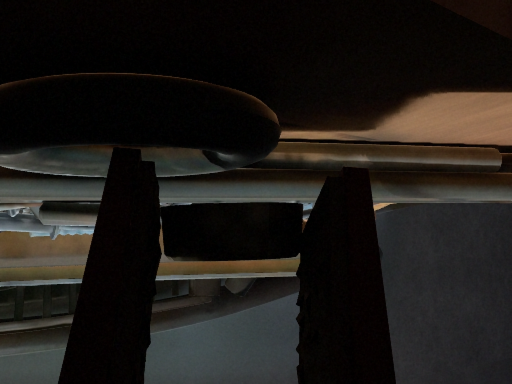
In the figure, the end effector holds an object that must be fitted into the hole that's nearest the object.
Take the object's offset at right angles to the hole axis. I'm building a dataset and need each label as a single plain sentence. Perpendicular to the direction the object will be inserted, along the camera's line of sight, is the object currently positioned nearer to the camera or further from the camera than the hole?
It is positioned nearer to the camera.
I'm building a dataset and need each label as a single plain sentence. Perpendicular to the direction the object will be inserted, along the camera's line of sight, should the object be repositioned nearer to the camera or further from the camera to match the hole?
It should be repositioned further from the camera.
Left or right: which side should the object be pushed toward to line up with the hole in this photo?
left
